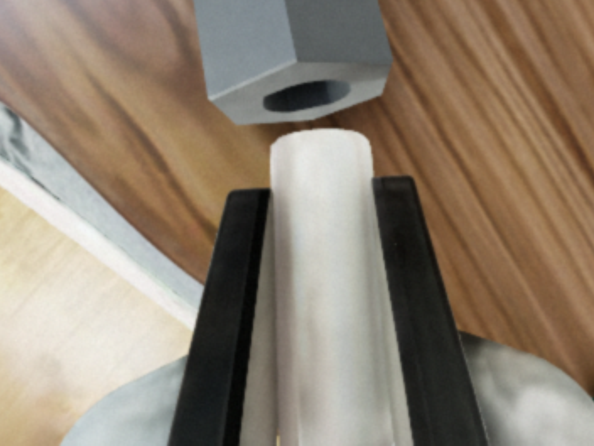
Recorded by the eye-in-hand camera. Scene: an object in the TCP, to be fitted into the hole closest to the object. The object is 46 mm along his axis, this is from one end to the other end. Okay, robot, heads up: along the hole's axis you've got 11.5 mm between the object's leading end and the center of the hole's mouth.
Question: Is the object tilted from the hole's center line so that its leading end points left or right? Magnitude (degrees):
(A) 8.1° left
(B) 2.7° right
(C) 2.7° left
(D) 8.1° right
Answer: D

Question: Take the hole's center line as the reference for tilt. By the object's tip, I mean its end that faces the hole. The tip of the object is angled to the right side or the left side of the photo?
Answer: It is angled to the right side.

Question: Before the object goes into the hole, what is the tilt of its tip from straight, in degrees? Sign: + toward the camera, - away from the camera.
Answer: -3.4°

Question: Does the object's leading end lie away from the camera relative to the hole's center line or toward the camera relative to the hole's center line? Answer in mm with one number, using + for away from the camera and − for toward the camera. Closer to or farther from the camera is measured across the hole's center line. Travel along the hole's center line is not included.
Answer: -10

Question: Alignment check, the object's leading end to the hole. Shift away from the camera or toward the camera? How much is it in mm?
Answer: 10 mm away
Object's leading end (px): (318, 140)
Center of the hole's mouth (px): (306, 97)
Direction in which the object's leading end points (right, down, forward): [-0.07, -0.95, 0.29]
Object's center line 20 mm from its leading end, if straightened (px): (342, 256)
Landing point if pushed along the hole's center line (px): (306, 80)
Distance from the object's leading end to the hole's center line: 10 mm
